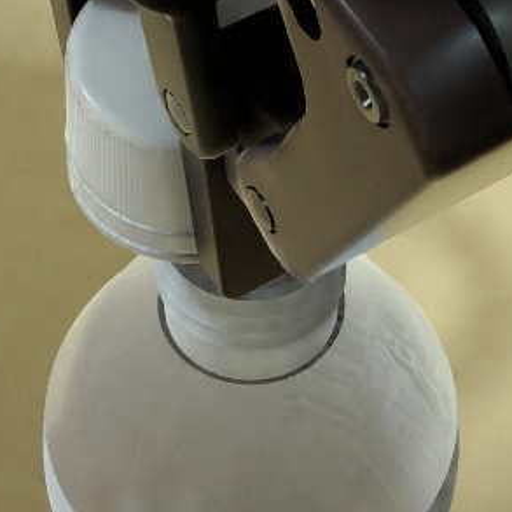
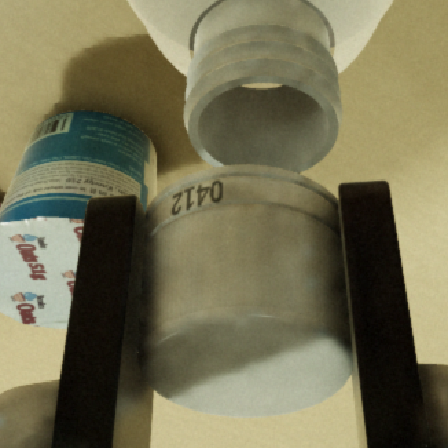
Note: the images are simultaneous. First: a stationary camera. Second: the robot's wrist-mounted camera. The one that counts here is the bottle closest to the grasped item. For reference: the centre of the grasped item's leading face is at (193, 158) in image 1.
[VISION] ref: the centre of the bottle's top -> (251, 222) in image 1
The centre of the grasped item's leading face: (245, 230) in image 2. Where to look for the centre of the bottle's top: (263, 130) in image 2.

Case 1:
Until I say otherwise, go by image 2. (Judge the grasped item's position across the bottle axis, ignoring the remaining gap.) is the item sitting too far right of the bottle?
no
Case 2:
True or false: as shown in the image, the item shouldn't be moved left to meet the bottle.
True
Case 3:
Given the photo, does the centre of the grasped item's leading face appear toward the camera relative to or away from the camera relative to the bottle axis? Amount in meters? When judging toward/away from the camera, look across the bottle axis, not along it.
0.007 m away
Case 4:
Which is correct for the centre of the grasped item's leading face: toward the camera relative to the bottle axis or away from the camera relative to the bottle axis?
Away
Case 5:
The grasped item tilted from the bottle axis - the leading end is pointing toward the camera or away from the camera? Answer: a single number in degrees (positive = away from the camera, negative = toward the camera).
-0.1
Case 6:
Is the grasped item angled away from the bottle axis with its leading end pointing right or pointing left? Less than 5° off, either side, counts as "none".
none
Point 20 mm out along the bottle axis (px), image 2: (264, 230)
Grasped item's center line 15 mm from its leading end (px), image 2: (245, 317)
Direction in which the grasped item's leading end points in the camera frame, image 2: [0.02, -0.68, 0.73]
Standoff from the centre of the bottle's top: 0.015 m
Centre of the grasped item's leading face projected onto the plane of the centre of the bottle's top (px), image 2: (245, 157)
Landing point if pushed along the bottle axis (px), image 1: (196, 223)
